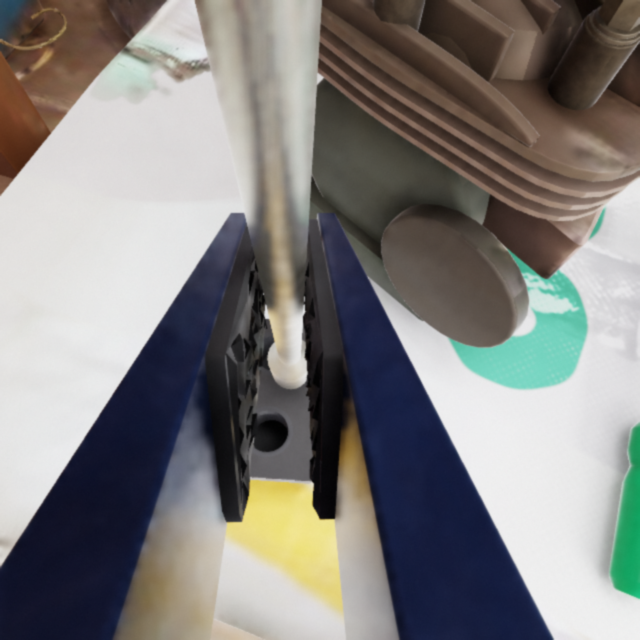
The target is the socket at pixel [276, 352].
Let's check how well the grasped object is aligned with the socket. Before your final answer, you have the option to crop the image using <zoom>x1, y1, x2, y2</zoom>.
<zoom>210, 310, 340, 440</zoom>
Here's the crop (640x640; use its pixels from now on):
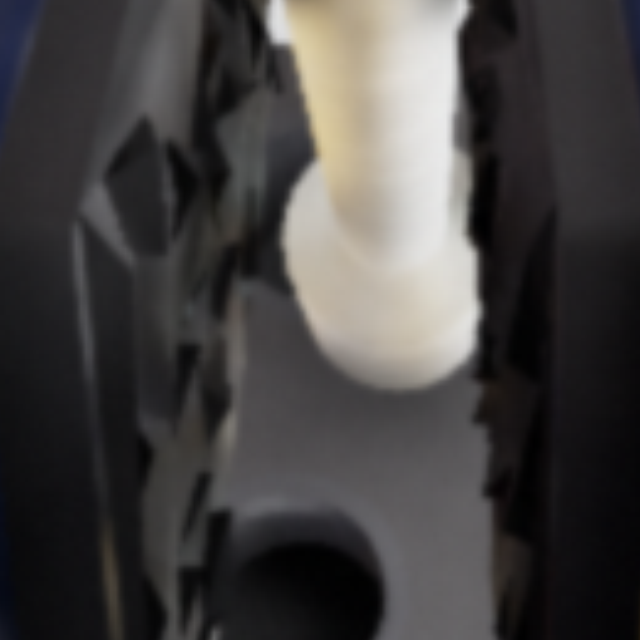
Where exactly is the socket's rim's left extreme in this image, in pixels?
[229, 222]
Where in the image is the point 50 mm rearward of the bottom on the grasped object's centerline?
[381, 202]
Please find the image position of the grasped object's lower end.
[398, 299]
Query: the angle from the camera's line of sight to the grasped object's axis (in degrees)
7.9°
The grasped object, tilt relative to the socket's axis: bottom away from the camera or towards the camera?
Away
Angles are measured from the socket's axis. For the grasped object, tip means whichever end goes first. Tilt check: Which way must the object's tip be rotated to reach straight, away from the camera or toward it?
The tip must be rotated 7.5° toward the camera.
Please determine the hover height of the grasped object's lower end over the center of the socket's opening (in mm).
6.4 mm
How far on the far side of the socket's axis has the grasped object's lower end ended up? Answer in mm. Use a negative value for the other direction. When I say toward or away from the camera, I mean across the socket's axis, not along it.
-11.4
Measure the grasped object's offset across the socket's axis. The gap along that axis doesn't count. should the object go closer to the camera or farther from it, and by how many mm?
farther from the camera, 11.4 mm
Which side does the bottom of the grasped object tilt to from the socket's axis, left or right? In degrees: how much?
Right, 1.3°
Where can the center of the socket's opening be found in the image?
[325, 211]
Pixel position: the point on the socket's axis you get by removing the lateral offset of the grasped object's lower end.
[321, 190]
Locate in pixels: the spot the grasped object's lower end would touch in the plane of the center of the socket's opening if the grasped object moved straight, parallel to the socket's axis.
[399, 317]
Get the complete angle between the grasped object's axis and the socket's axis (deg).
7.6°
